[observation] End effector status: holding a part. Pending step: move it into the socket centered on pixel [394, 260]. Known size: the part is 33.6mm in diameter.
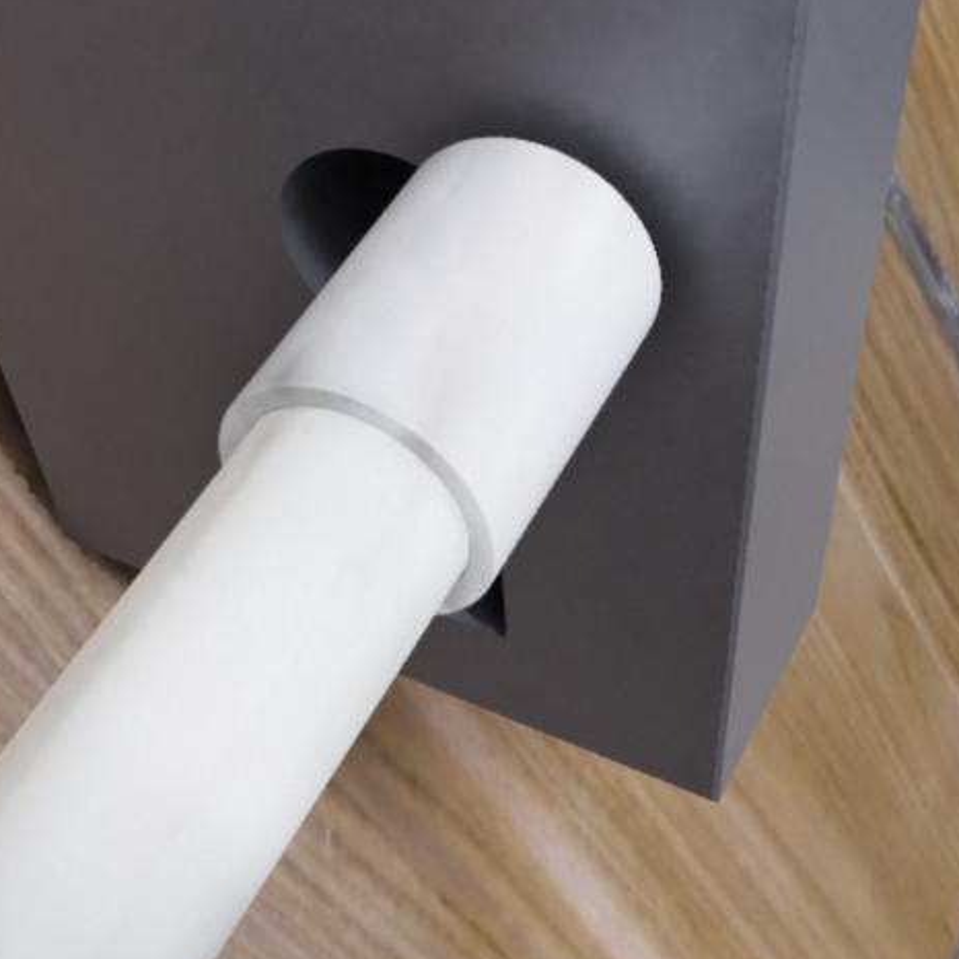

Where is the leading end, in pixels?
(527, 257)
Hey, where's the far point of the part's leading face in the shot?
(468, 332)
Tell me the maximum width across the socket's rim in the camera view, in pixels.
269 px
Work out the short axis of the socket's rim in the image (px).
171 px
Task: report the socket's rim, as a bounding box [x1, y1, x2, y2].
[279, 148, 517, 361]
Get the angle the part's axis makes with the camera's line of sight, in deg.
45 degrees
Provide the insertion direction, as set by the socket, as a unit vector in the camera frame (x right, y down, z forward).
[0.53, -0.73, 0.44]
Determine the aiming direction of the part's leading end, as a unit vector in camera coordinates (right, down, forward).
[0.52, -0.70, 0.50]
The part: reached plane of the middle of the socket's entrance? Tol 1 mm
no
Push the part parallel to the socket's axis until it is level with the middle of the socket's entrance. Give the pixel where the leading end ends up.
(544, 231)
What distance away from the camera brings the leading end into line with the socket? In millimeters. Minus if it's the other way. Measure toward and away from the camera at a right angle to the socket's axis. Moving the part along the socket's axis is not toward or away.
21
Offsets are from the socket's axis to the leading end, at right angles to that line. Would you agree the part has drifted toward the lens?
Yes
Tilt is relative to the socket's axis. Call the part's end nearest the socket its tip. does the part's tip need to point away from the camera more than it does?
no
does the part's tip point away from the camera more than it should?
yes
